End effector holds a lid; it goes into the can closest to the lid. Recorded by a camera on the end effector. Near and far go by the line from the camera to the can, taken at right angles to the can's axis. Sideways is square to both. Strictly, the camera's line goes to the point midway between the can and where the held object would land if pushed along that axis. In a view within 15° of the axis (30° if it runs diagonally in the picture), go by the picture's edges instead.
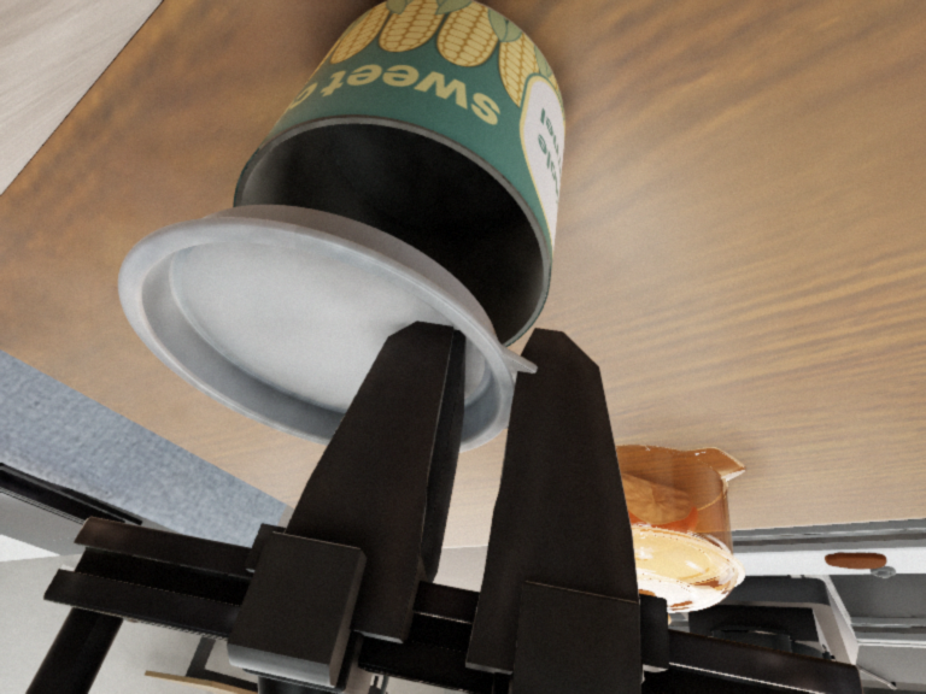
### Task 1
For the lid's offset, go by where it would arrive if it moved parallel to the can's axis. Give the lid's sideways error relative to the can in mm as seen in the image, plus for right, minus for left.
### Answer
-5 mm
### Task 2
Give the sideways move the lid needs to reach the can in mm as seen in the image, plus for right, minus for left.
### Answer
+5 mm
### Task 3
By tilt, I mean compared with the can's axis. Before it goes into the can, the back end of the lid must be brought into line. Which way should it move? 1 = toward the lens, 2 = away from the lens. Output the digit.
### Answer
1
